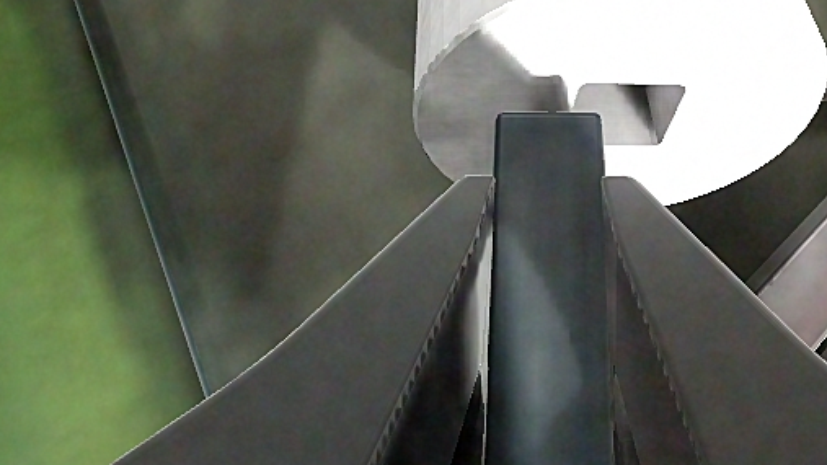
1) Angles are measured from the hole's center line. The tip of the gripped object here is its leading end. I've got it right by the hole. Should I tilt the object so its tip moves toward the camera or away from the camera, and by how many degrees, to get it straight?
Tip away from the camera, 12°

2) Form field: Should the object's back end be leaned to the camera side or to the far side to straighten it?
The back end should be leaned 12° to the camera side.

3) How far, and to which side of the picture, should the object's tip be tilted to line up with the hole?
6° to the left

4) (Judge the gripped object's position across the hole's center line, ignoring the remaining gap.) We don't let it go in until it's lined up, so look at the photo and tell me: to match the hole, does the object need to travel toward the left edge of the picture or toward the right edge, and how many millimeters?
Toward the right edge, 7.5 mm

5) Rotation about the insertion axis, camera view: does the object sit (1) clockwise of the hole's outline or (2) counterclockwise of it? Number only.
2

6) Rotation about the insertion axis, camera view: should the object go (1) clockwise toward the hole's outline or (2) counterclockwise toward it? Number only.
1

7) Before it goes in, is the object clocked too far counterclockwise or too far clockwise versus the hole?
counterclockwise

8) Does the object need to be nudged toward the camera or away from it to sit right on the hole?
Away from it

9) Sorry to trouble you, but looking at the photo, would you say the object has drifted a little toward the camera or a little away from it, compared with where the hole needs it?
toward

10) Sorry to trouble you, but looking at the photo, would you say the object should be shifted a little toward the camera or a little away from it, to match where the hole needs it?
away
